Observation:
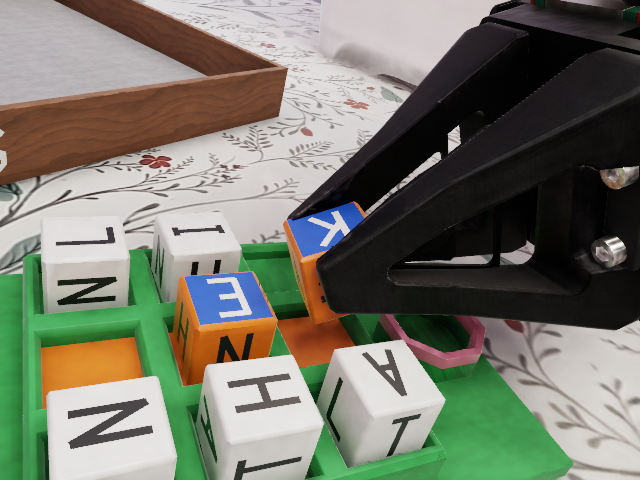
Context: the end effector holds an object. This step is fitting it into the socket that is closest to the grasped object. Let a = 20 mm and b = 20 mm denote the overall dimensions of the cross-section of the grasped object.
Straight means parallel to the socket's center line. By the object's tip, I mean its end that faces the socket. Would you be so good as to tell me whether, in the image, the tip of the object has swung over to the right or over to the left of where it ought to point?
It has swung 21.5° over to the right.
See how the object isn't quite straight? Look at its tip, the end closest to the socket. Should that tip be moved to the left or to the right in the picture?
Left
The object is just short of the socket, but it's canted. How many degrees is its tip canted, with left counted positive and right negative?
-21.5°
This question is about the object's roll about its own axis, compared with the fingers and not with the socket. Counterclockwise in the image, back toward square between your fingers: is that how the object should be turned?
Yes
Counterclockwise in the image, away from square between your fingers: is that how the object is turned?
No
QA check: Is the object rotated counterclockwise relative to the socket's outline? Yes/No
No
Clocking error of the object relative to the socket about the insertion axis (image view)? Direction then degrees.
CW 8.9 deg
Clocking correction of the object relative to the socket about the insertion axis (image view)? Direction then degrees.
CCW 8.9 deg
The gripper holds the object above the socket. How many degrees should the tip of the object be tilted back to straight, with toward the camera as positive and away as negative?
+5.8°
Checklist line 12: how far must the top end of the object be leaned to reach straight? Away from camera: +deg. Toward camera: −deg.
5.8°
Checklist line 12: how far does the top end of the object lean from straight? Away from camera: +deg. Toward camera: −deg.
-5.8°
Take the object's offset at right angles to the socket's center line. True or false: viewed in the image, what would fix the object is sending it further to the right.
False
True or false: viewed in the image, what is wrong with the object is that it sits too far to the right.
True
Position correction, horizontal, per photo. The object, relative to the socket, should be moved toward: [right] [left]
Left
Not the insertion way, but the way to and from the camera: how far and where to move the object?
2.9 mm farther from the camera
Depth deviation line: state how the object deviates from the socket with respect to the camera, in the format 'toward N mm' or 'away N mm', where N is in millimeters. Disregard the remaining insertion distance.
toward 2.9 mm
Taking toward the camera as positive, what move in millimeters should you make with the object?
-2.9 mm
